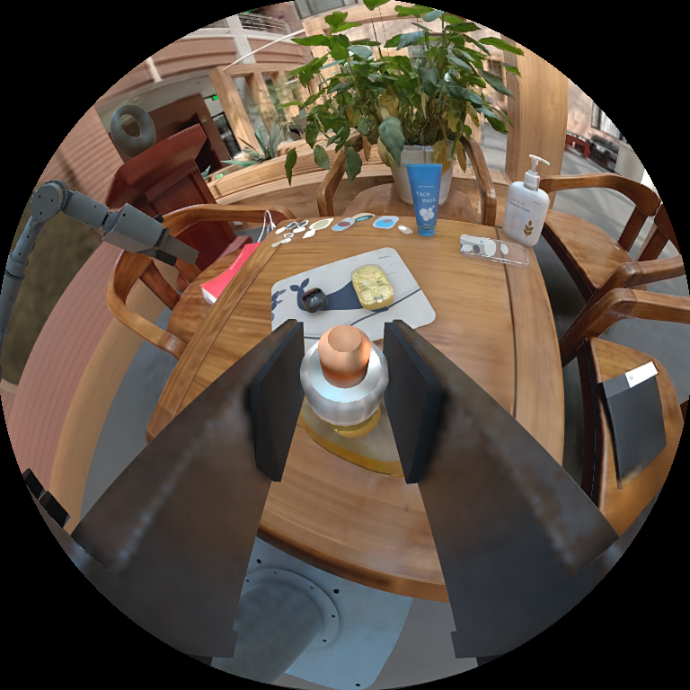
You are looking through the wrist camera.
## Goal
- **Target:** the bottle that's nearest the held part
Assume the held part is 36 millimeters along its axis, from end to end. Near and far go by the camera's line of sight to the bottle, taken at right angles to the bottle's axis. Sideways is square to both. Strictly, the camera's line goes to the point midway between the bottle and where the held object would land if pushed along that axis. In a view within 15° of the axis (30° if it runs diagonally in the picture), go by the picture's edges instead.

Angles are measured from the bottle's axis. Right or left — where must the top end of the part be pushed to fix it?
It must be pushed to the left.
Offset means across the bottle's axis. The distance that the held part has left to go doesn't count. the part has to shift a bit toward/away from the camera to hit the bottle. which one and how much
toward, 3.4 mm
